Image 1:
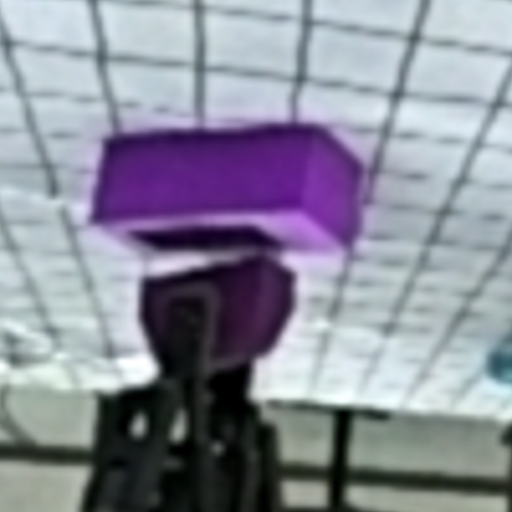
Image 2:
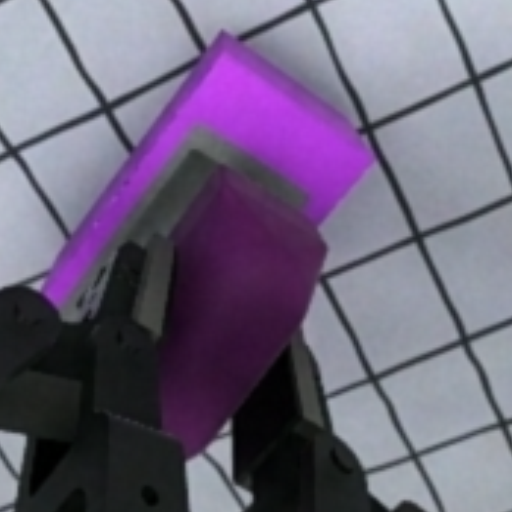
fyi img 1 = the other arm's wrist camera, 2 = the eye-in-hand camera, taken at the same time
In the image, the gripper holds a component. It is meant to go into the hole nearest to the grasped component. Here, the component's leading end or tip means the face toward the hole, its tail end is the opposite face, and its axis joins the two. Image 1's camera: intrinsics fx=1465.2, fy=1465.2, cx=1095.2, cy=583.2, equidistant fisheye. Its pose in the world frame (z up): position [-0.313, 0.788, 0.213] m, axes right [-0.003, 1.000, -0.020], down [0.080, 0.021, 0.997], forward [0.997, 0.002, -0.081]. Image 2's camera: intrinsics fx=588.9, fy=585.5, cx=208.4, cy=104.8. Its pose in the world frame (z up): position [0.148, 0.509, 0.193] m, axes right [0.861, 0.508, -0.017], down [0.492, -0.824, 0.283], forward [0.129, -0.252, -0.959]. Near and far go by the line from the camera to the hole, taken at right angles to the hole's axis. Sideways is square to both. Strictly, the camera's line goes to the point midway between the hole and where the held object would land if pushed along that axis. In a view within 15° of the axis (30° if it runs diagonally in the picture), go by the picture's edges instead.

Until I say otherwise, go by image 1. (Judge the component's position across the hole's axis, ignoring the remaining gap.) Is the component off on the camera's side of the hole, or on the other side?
the other side

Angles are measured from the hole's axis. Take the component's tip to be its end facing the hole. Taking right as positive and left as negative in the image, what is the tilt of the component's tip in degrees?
-6°

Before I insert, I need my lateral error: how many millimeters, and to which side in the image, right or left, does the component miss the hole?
8 mm, right

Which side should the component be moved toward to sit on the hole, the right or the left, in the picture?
left
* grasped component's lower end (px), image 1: (217, 274)
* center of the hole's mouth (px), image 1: (204, 238)
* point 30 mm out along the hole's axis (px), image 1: (194, 308)
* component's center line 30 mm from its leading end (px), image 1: (216, 345)
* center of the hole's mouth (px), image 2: (176, 258)
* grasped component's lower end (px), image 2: (203, 281)
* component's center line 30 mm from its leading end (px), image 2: (209, 345)
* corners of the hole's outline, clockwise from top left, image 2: (194, 145), (288, 208), (161, 358), (72, 305)
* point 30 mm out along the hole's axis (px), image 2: (168, 322)
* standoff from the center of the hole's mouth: 14 mm
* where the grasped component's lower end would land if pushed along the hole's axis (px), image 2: (204, 253)
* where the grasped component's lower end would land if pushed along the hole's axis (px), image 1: (222, 241)

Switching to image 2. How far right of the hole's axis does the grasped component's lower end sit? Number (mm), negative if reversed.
+8

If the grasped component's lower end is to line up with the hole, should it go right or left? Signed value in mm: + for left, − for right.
+8
